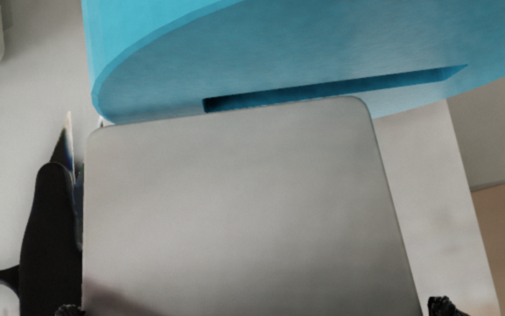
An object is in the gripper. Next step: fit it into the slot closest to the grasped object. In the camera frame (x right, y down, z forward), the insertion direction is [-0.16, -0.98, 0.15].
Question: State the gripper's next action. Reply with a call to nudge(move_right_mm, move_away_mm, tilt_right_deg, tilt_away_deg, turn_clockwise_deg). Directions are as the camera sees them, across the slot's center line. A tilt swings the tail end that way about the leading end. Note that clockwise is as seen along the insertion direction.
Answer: nudge(28.9, 3.4, 0, 14, 3)
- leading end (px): (230, 120)
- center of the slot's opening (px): (334, 88)
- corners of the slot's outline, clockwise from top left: (201, 98), (470, 63), (444, 80), (204, 113)
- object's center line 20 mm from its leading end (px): (239, 192)
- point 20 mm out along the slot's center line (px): (348, 161)
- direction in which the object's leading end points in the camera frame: [-0.15, -0.91, 0.38]
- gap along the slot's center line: 4.4 mm
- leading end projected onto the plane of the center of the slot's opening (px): (227, 104)
